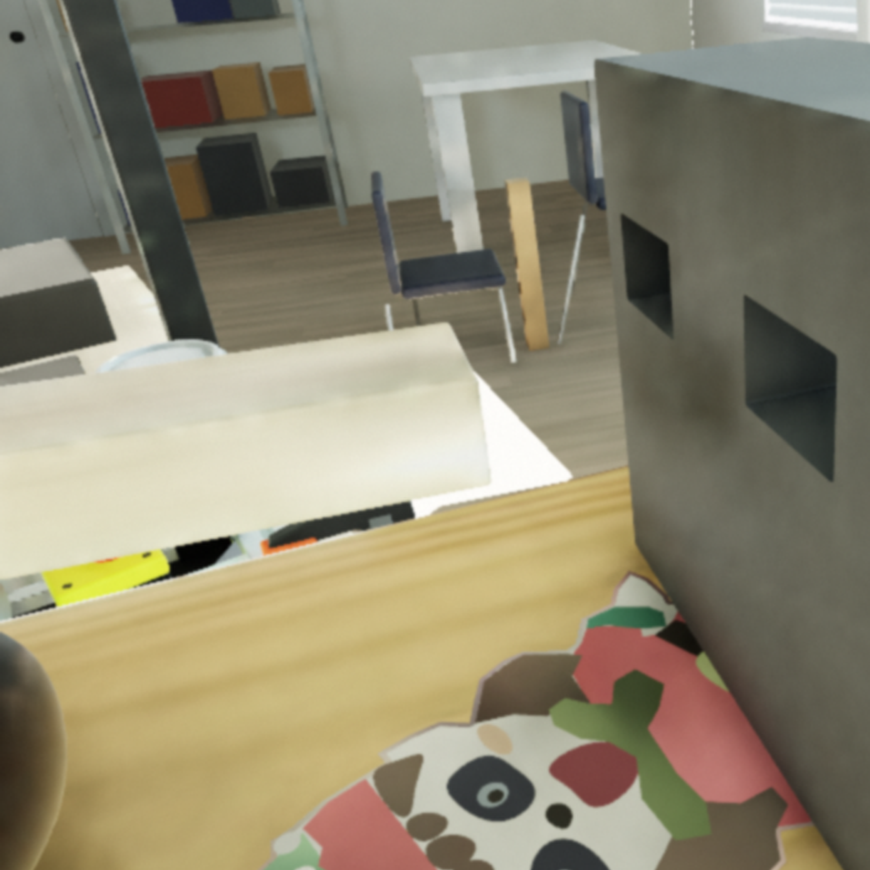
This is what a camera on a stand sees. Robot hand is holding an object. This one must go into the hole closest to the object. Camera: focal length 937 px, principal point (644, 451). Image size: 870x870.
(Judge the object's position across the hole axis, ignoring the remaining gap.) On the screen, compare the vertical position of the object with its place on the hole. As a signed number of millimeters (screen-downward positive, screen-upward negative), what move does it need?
+6 mm
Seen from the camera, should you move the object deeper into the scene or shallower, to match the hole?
Shallower
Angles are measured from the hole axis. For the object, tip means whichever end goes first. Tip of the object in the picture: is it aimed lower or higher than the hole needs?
lower
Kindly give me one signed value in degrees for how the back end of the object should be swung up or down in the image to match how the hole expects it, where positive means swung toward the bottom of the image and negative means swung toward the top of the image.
+2°
